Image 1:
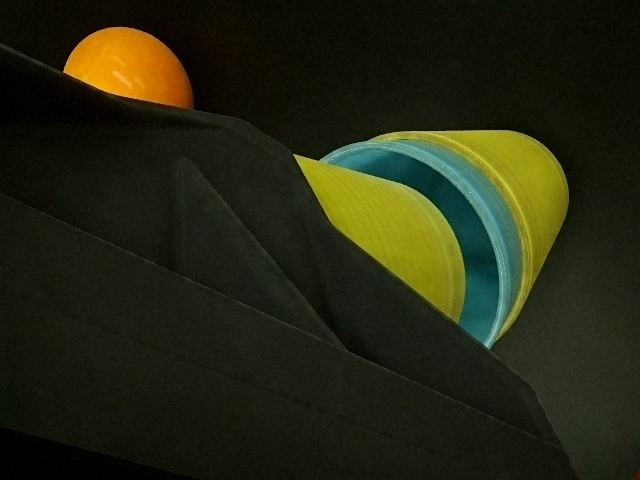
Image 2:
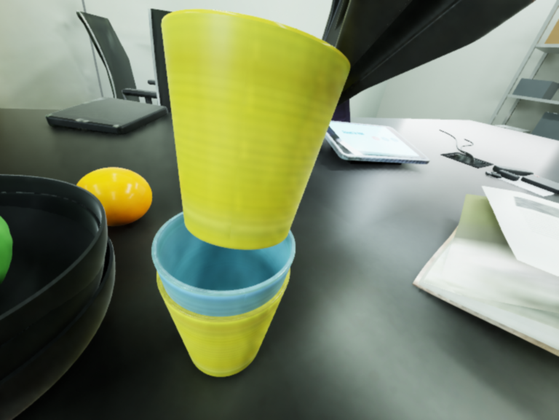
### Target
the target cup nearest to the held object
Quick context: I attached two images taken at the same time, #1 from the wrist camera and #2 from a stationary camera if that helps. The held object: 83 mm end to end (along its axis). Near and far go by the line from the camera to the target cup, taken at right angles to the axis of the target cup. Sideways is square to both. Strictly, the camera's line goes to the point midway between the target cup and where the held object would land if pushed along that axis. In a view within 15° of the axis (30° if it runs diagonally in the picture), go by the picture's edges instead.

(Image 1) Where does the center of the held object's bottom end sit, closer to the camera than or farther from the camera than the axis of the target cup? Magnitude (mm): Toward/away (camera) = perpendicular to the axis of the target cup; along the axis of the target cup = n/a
5 mm closer
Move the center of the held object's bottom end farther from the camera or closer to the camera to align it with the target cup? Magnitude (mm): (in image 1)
5 mm farther
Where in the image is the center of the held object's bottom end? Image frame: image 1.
[381, 275]
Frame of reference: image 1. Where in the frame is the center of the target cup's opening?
[383, 268]
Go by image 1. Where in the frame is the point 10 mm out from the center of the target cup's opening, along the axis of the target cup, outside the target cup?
[365, 279]
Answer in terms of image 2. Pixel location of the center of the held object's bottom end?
[238, 226]
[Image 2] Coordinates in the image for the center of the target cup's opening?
[228, 237]
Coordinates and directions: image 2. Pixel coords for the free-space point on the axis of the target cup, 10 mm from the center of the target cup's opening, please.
[228, 223]
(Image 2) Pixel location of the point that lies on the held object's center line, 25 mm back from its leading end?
[244, 181]
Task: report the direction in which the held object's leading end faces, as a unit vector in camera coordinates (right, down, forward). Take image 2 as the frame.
[-0.18, 0.93, 0.32]
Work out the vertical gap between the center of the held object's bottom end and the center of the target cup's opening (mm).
10
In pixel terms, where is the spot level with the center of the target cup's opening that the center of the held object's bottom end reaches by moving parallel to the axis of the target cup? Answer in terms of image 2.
[237, 239]
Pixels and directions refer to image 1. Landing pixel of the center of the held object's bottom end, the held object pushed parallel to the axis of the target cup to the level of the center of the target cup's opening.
[397, 264]
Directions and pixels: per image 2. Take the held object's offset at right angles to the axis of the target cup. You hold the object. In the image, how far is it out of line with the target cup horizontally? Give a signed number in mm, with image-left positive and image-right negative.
-5 mm
